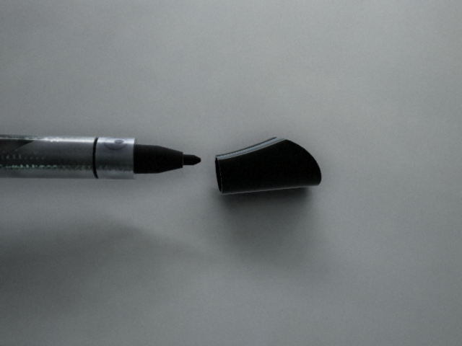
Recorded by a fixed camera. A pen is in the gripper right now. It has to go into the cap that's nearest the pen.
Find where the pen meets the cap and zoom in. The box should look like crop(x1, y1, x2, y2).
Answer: crop(120, 110, 240, 230)
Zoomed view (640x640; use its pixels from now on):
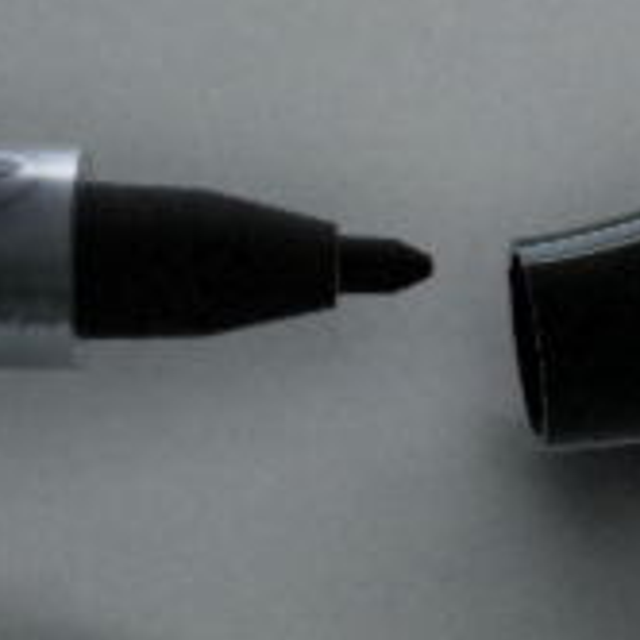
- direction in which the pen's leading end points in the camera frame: [0.99, 0.01, 0.15]
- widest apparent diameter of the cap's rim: 186 px
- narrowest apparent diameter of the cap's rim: 21 px
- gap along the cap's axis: 6.2 mm
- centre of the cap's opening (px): (526, 345)
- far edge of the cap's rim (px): (516, 344)
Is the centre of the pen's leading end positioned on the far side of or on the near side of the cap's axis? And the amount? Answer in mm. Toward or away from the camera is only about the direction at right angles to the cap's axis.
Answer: Can't tell exactly from this view: probably between 10.0 mm to the near side and 1.0 mm to the far side. A closer look or another angle would help.
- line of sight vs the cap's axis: 84 degrees
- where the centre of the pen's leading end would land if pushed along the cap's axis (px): (521, 255)
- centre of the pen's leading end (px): (434, 266)
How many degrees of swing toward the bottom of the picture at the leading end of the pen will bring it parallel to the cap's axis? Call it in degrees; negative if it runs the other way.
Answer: -8
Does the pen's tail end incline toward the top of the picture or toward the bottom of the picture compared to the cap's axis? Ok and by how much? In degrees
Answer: up, 8 degrees
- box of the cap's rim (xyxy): [511, 253, 543, 437]
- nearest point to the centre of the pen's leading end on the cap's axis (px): (442, 356)
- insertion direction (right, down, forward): [0.98, -0.13, 0.15]
